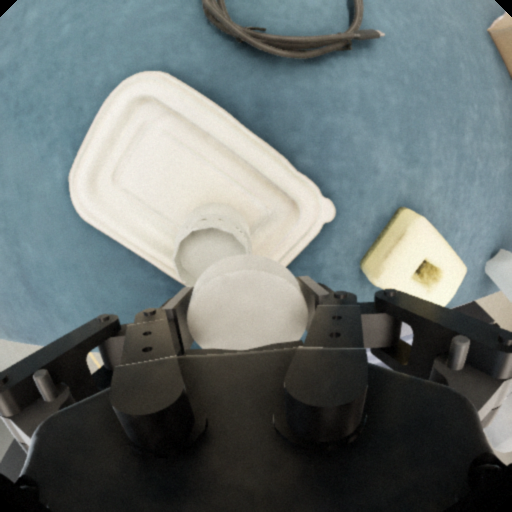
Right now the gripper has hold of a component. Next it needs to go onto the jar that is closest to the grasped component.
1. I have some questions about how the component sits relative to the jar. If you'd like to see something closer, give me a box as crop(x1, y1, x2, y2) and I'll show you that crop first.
crop(130, 110, 390, 370)
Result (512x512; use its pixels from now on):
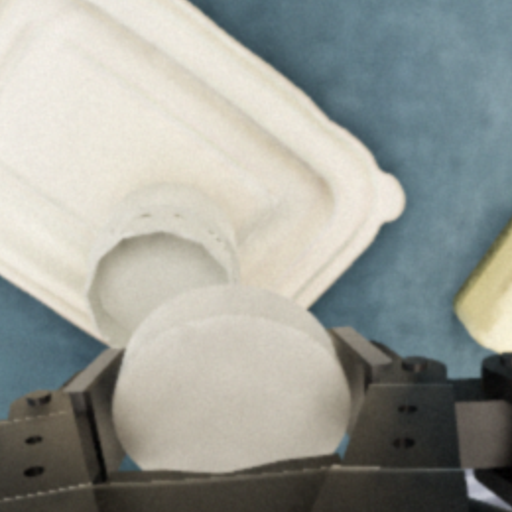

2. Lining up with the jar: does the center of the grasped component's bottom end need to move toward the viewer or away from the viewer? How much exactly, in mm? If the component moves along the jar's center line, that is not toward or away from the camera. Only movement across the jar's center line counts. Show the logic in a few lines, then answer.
Leading end at (230, 381), jar at (159, 300)
Gap along the axis ≈ 32.9 mm
Pushed straight on, it lands at (224, 314)
Its miss has a component of 11.0 px away from the viewer
Scale that way ≈ 2.86 px/mm
Offset = 11.0 / 2.86 = 3.8 mm
Answer: 3.8 mm toward

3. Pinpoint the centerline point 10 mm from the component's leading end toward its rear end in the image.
(231, 407)

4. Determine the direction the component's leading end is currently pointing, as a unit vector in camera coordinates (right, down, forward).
[-0.06, -0.42, 0.90]
